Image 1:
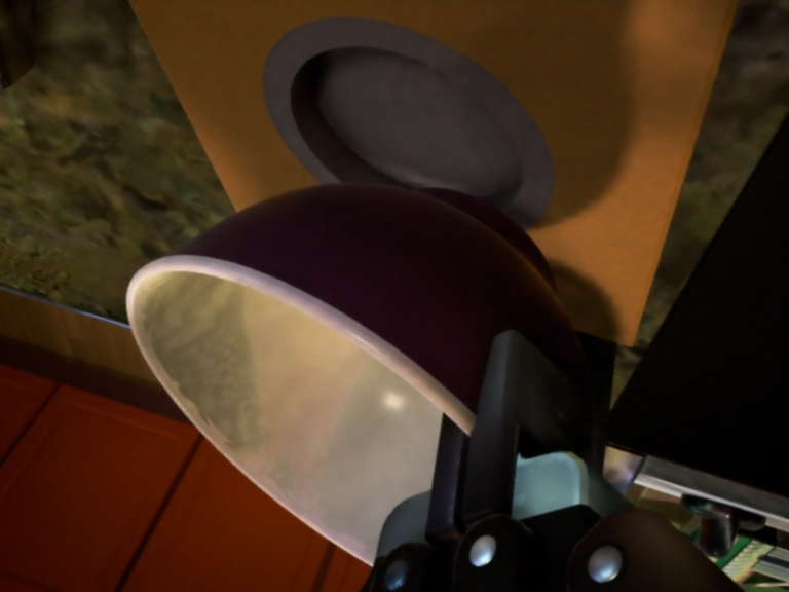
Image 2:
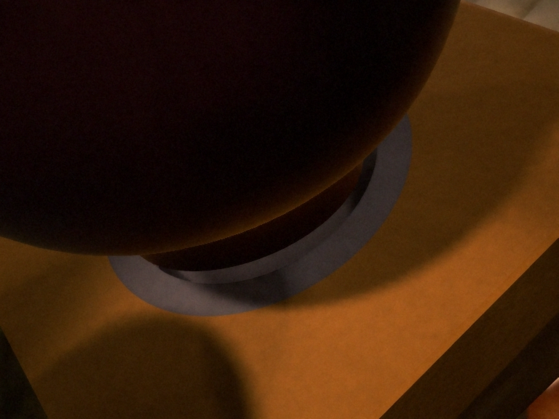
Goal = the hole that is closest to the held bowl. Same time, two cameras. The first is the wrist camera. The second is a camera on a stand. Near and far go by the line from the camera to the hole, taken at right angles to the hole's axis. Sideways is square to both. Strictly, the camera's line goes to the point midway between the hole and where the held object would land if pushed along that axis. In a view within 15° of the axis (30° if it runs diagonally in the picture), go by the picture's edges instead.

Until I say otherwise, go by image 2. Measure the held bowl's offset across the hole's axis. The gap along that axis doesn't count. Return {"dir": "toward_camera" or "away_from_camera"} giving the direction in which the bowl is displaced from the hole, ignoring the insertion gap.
{"dir": "toward_camera"}
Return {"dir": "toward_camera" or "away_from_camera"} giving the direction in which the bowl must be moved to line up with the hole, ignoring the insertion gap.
{"dir": "away_from_camera"}
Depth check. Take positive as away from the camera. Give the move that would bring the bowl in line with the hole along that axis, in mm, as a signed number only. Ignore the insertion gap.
+29.7
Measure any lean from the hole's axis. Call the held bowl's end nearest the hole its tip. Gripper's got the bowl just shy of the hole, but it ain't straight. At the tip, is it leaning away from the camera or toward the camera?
Toward
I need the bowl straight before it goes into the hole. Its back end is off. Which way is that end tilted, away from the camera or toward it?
Away from the camera.
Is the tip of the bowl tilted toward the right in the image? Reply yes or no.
no
